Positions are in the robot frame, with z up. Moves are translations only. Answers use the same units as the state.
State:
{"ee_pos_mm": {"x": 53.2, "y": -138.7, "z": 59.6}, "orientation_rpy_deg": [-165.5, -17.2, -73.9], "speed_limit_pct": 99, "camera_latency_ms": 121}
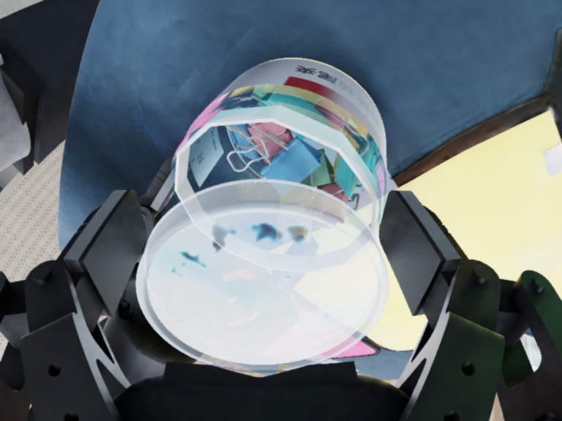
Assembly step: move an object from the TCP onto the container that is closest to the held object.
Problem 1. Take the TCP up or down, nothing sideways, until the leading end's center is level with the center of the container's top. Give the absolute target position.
{"x": 53.2, "y": -138.7, "z": 30.5}

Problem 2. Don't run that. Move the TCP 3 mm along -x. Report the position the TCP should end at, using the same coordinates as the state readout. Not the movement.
{"x": 50.2, "y": -138.7, "z": 59.6}
